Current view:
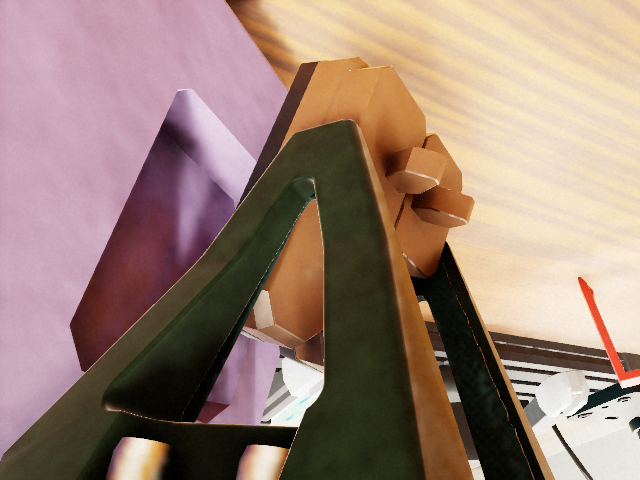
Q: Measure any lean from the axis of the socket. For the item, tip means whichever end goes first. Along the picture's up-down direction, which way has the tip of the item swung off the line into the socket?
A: Upward
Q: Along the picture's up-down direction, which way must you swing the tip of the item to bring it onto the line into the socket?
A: Downward
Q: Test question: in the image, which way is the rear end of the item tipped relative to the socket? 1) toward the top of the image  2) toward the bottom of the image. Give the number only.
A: 2
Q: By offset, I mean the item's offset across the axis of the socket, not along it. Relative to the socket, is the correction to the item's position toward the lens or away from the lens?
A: Toward the lens
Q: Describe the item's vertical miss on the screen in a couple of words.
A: Too far up
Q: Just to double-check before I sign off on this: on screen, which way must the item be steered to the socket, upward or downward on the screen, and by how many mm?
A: Downward, 9 mm
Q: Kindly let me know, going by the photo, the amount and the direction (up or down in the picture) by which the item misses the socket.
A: Up, 9 mm
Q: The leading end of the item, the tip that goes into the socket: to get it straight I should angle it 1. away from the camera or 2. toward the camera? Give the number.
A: 2
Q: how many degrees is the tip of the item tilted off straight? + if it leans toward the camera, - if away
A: -8°
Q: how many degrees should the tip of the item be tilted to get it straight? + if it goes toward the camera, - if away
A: +8°
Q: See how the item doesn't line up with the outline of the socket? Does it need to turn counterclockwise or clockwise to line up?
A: clockwise
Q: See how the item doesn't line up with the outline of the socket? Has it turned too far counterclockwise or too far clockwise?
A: counterclockwise
